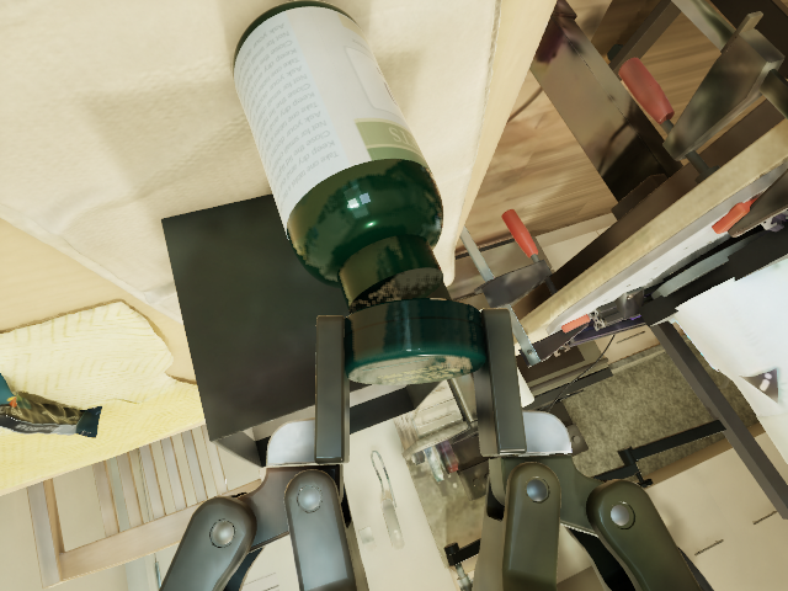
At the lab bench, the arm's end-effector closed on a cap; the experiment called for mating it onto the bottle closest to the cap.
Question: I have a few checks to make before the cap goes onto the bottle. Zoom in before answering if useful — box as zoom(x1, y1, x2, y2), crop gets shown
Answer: zoom(290, 190, 490, 390)
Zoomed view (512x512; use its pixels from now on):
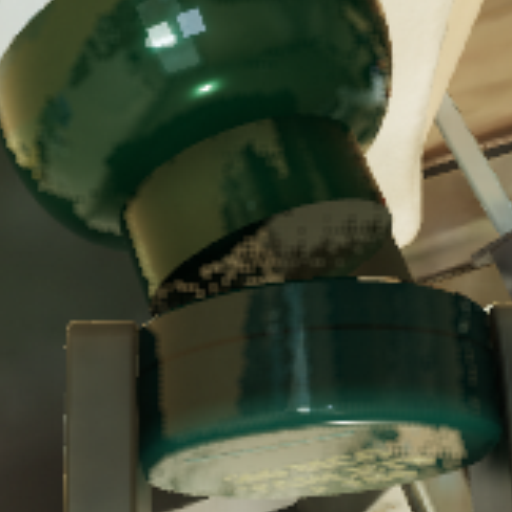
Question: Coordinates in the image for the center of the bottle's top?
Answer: [273, 268]
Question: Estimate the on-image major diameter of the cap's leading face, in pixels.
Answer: 361 px
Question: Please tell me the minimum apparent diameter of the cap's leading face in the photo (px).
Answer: 111 px
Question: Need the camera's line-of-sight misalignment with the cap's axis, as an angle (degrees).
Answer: 72.4°
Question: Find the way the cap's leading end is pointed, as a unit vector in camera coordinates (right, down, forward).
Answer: [-0.07, -0.93, 0.36]
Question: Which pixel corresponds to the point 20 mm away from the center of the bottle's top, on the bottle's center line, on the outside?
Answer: [337, 424]
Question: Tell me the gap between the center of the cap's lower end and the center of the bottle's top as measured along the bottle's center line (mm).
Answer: 10.8 mm
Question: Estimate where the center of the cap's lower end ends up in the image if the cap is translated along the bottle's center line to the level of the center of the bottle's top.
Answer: [272, 256]
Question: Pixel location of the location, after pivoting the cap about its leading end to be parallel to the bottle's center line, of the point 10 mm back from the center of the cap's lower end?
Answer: [341, 421]
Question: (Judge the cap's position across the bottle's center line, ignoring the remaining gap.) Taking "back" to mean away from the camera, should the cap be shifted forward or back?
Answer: back
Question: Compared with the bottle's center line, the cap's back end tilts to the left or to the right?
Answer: Left
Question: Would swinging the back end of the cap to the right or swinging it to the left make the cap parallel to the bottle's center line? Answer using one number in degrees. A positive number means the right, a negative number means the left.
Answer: 16.7
